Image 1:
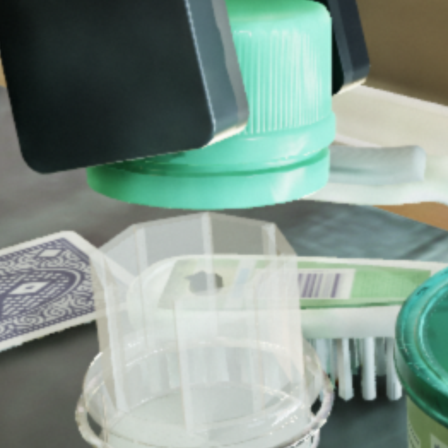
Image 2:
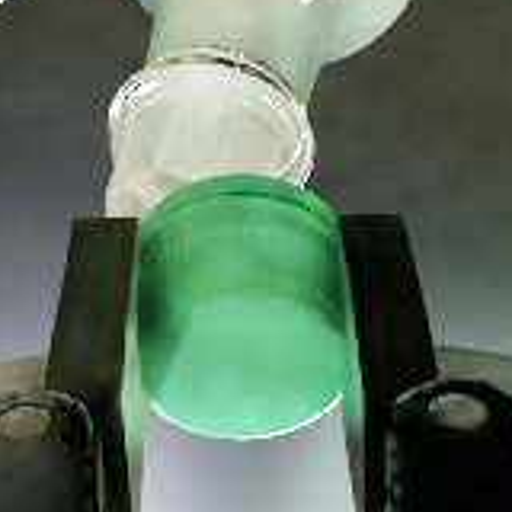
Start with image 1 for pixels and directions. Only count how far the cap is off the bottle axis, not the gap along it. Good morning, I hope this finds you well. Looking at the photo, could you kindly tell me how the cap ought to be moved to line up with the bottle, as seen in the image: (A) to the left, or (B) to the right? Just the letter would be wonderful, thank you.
A
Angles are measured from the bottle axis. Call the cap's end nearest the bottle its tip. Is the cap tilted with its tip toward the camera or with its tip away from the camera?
It's tilted 9° with its tip toward the camera.
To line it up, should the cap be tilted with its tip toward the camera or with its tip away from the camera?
Tilt it 9° with its tip away from the camera.
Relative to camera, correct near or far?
Near
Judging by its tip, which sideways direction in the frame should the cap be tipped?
Right
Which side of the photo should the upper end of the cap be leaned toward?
The left.
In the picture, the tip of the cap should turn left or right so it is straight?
right
